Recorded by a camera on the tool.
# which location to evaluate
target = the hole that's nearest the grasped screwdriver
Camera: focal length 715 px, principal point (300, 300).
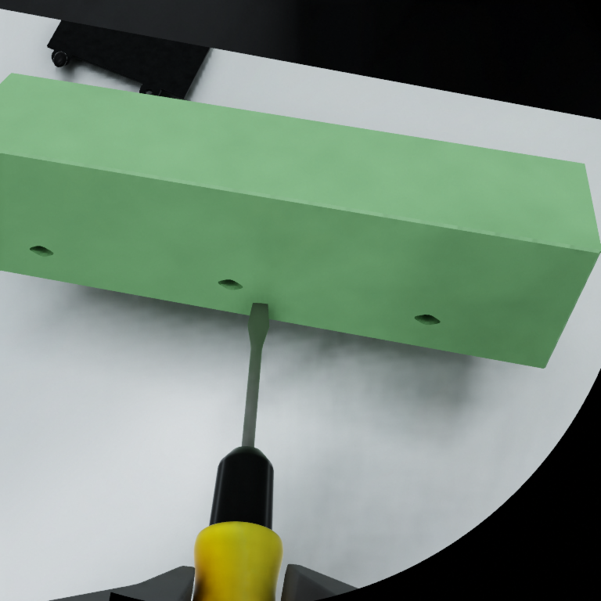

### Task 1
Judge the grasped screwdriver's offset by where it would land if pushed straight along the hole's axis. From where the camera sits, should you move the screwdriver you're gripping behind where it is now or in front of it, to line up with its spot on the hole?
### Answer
In front
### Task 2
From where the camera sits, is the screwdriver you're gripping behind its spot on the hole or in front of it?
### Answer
Behind
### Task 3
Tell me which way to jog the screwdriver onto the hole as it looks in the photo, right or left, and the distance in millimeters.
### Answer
Left, 9.0 millimeters
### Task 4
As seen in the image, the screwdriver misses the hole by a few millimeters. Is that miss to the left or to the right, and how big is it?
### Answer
To the right, 9.0 mm
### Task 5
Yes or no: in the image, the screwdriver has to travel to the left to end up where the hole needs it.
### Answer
Yes
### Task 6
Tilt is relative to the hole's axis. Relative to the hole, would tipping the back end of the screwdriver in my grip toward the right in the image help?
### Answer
No
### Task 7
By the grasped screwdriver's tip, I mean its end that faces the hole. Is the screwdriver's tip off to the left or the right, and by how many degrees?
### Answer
The left, 9°
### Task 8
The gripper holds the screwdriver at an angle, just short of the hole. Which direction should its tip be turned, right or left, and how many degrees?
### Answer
Right, 9 degrees
